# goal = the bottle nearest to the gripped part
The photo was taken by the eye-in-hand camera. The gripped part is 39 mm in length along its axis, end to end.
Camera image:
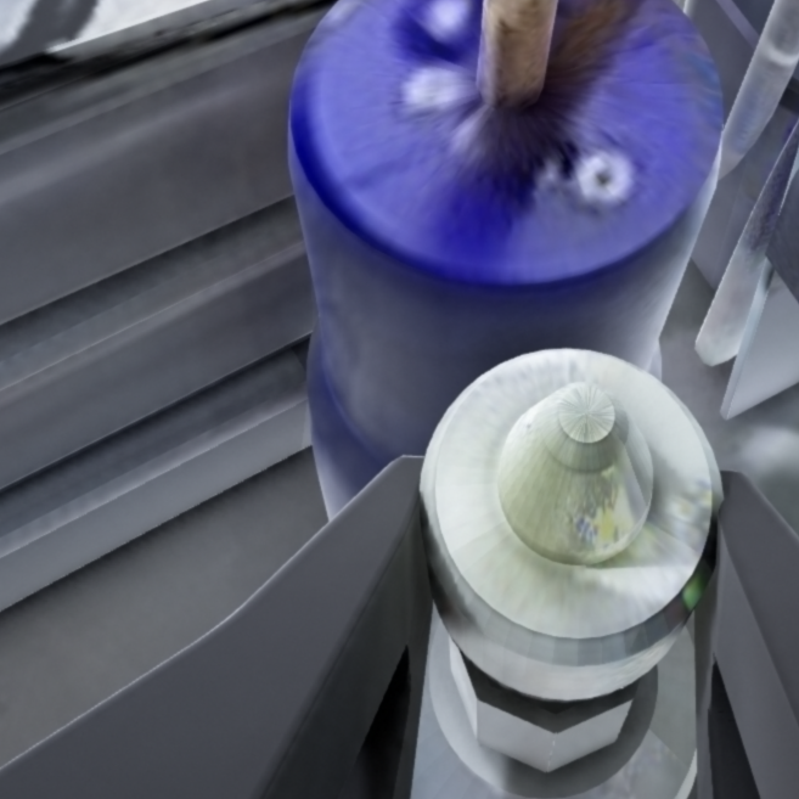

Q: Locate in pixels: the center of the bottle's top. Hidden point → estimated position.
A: (554, 619)

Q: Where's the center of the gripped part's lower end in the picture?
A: (560, 560)

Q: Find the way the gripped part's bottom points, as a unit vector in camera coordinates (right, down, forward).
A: [-0.03, 0.51, 0.86]

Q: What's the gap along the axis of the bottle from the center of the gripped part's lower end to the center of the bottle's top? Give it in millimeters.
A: Hard to tell when looking along the axis: probably 2 to 16 mm. A look from the side would help.

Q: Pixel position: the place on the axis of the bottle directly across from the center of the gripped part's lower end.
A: (556, 605)

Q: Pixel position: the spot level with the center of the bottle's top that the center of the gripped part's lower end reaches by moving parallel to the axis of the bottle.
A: (557, 575)

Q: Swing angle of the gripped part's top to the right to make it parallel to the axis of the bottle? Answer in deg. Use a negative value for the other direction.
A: +1

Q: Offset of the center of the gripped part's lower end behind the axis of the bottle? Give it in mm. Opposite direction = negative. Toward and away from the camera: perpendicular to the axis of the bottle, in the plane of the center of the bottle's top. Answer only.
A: +4

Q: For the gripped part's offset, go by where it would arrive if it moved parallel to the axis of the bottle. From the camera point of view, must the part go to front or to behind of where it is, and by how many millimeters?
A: To front, 4 mm

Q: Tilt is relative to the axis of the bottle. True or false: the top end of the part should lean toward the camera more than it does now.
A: False

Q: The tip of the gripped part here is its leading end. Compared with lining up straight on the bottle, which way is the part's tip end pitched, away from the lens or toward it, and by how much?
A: Away from the lens, 4°
